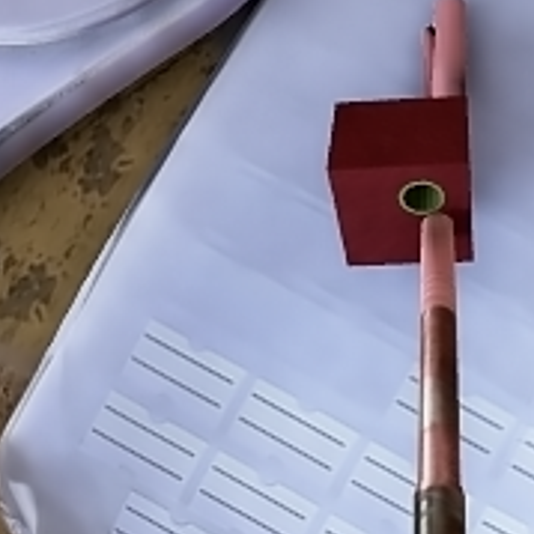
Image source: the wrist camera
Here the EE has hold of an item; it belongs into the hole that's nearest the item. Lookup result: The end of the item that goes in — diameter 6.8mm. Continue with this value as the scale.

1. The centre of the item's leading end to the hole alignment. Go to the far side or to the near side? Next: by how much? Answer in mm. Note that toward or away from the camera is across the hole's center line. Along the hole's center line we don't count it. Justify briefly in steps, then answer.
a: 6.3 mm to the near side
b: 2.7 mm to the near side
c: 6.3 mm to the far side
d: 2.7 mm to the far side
Leading end at (437, 222), hole at (421, 198)
Gap along the axis ≈ 1.4 mm
Pushed straight in, it lands at (437, 218)
Its miss has a component of 20.4 px to the far side
Scale that way ≈ 3.25 px/mm
Offset = 20.4 / 3.25 = 6.3 mm
Answer: a
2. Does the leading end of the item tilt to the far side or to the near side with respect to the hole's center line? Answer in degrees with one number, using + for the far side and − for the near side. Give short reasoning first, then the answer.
Leading end at (437, 222)
50 mm back along its center line: (438, 391)
If it were straight, that would be at (438, 423)
The difference has a component of 27.1 px to the near side
At about 2.91 px/mm, that's 27.1 / 2.91 = 9.3 mm
Its tail end leans asin(9.3 / 50) = 11° that way, so its leading end points to the far side
Answer: +11
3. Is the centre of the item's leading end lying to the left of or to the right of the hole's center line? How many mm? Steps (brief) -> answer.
Leading end at (437, 222), hole at (421, 198)
Gap along the axis ≈ 1.4 mm
Pushed straight in, it lands at (437, 218)
Its miss has a component of 16.3 px right
Scale that way ≈ 4.64 px/mm
Offset = 16.3 / 4.64 = 3.5 mm
Answer: 3.5 mm right
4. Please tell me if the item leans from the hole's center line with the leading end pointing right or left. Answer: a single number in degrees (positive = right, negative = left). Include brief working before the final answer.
Leading end at (437, 222)
50 mm back along its center line: (438, 391)
If it were straight, that would be at (438, 423)
The difference has a component of 0.2 px left
At about 5.64 px/mm, that's 0.2 / 5.64 = 0.0 mm
Its tail end leans asin(0.0 / 50) = 0° that way
Answer: 0
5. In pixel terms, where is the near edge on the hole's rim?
(421, 184)
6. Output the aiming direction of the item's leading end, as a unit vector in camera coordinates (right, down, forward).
[-0.01, -0.71, 0.70]
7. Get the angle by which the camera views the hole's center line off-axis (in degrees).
45
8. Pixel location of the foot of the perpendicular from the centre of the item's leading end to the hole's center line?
(421, 202)
